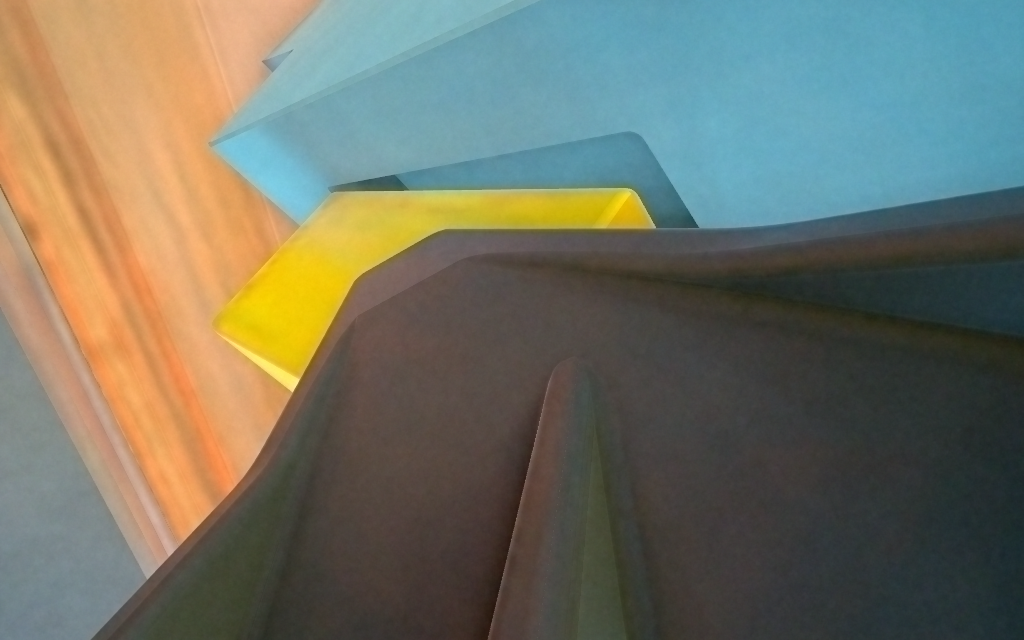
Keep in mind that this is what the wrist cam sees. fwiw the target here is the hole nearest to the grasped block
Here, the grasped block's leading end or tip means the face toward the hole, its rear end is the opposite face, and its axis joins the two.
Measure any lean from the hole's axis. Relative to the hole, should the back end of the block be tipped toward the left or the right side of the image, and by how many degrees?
Toward the right side, 5 degrees
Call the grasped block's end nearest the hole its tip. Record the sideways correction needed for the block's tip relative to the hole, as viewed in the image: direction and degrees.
Left, 5°
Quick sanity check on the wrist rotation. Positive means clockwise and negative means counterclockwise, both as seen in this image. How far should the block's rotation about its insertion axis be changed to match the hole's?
-2°
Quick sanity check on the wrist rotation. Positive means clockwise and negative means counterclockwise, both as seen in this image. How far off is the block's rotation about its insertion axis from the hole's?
2°
